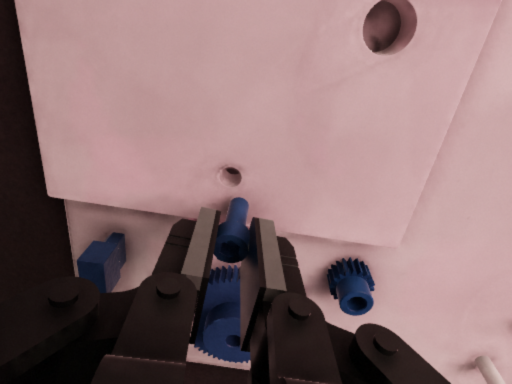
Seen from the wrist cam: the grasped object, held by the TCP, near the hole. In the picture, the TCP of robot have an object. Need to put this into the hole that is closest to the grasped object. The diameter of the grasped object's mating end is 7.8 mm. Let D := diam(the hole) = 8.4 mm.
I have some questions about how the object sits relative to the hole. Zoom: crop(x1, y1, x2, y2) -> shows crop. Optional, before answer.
crop(180, 130, 290, 240)
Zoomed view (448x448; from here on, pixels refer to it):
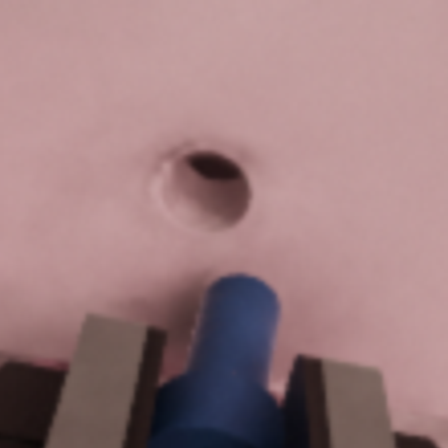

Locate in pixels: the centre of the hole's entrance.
(205, 193)

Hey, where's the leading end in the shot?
(241, 305)

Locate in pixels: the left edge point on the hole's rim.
(162, 182)

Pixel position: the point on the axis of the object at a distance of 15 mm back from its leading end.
(221, 398)

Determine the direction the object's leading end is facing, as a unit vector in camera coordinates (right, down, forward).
[0.07, -0.51, 0.86]

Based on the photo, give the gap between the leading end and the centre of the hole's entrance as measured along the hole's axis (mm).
3.3

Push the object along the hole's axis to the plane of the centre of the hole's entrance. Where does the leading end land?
(244, 289)

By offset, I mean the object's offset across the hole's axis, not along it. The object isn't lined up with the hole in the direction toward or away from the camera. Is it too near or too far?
Too far

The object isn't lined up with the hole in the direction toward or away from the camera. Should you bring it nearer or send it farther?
Nearer

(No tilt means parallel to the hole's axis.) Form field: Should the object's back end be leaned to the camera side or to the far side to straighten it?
The back end should be leaned 4° to the camera side.

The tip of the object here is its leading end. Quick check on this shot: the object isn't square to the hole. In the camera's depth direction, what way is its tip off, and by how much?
Toward the camera, 4°
